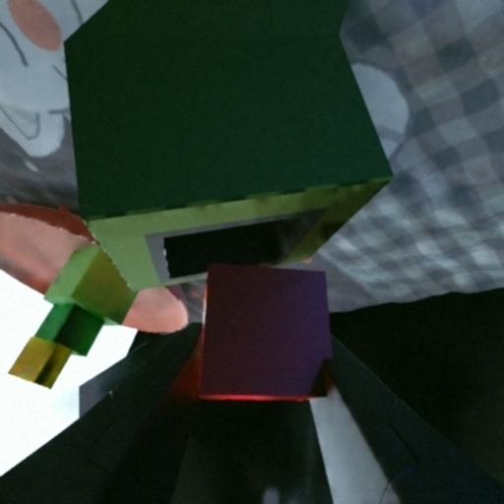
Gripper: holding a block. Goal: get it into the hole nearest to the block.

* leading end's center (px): [257, 285]
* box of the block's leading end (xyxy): [203, 262, 325, 302]
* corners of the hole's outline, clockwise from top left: [161, 238], [312, 215], [277, 259], [169, 279]
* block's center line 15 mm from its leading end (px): [257, 338]
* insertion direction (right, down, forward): [-0.23, -0.93, 0.28]
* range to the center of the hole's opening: 8.8 cm
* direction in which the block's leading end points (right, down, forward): [0.01, -0.91, 0.41]
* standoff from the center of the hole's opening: 7.3 mm
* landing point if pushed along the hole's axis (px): [252, 262]
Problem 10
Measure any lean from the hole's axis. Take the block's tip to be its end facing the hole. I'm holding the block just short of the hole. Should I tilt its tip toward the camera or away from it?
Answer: Toward the camera.
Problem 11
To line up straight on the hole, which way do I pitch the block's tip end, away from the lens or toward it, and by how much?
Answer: Toward the lens, 8°
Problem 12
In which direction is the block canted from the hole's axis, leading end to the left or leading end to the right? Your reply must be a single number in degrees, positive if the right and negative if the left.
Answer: +13
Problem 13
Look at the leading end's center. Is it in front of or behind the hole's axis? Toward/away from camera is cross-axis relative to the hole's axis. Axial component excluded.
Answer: behind
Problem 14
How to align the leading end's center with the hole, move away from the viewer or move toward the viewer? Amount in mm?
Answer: 15.0 mm toward
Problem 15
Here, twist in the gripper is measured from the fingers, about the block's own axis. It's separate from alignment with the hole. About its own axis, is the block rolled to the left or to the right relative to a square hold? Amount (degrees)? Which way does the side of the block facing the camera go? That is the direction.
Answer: 10 degrees right
